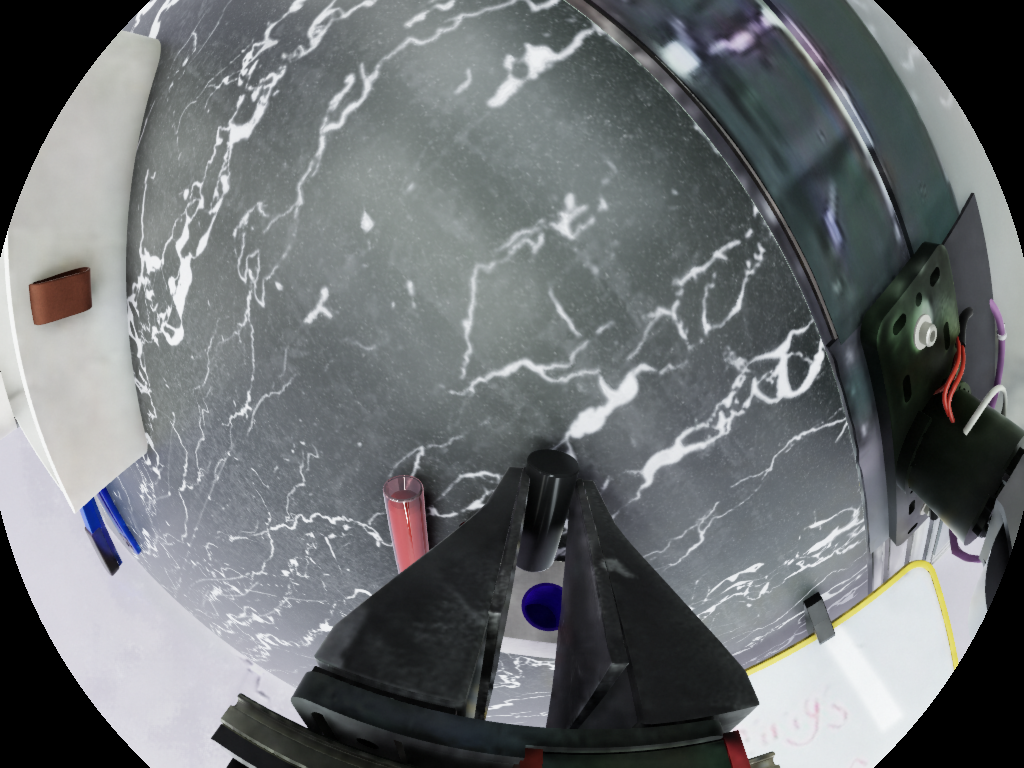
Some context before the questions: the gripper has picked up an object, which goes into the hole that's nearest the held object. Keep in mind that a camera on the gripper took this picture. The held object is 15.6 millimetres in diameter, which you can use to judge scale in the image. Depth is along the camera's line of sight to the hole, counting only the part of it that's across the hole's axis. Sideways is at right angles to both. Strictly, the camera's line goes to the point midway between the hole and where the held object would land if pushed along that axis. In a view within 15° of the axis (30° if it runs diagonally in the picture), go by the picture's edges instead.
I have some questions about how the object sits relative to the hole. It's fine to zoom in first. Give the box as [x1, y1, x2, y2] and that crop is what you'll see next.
[390, 400, 670, 680]
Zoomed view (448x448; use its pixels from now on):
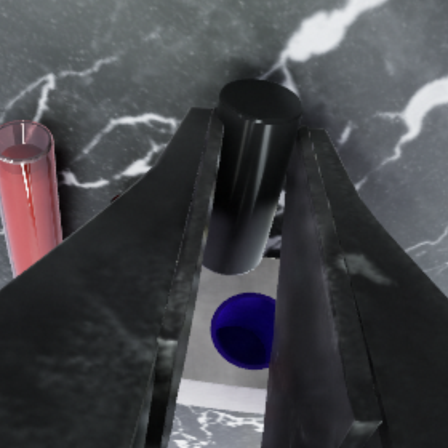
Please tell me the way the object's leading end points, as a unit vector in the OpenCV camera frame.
[-0.14, 0.94, 0.31]
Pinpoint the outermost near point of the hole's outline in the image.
[236, 360]
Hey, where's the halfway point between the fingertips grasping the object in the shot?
[244, 180]
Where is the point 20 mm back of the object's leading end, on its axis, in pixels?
[243, 181]
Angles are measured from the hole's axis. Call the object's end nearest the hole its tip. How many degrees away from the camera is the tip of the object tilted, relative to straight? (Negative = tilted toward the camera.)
-16.8°
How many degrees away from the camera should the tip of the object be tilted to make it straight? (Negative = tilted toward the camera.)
16.8°
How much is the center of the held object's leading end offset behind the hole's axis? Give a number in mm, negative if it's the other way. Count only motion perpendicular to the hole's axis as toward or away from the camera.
5.5
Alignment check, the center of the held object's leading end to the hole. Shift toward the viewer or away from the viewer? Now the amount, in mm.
5.5 mm toward
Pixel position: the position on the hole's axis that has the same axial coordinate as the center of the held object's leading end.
[275, 300]
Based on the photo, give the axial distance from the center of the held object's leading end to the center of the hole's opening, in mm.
20.8
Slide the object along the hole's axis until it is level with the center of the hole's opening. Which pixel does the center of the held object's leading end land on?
[210, 285]
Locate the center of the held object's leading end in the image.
[226, 251]
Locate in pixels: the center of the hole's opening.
[253, 330]
